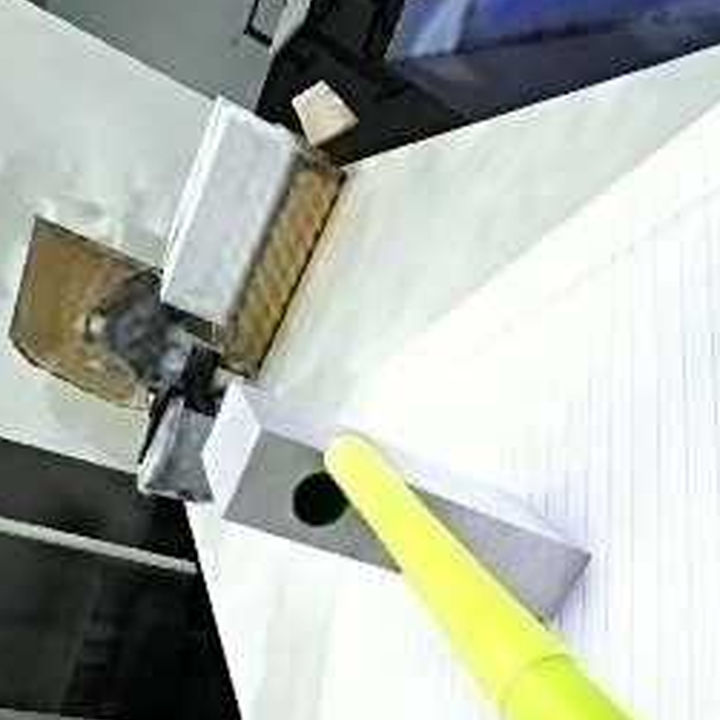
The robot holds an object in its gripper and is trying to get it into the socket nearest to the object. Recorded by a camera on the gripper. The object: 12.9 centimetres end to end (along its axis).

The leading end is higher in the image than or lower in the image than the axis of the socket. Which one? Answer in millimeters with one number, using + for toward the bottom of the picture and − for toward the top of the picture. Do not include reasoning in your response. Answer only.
-14
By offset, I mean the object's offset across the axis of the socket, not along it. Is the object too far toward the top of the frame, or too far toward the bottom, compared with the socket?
Too far toward the top
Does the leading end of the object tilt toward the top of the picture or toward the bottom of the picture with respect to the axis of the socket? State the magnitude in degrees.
Up, 7°
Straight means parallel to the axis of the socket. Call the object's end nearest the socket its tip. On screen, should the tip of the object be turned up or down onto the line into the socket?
down
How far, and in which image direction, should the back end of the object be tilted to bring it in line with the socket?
4° to the left
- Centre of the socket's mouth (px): (320,500)
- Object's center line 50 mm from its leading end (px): (448,582)
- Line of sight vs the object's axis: 34°
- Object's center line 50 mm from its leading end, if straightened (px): (431,555)
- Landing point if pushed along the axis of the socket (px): (335,443)
